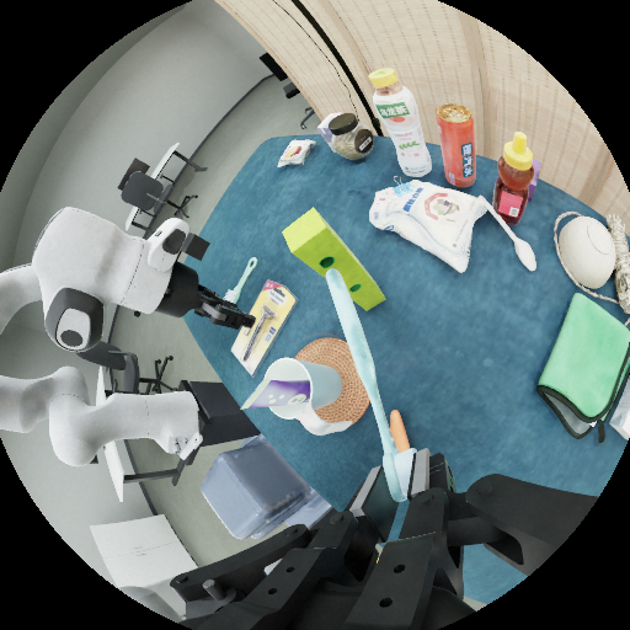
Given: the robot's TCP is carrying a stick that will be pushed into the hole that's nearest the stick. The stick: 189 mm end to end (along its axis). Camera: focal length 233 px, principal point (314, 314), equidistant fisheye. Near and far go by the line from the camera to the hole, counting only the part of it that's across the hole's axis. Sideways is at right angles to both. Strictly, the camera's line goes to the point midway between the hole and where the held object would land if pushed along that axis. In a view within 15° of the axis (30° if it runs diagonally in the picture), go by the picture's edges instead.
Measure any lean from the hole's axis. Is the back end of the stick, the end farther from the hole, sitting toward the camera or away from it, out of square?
Toward the camera
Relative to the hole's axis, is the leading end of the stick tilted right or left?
Right
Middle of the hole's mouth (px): (326, 262)
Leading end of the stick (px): (331, 271)
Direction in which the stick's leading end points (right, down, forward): [-0.14, -0.68, 0.72]
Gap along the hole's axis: 11.4 mm
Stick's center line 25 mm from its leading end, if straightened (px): (342, 292)
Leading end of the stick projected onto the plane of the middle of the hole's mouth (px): (326, 262)
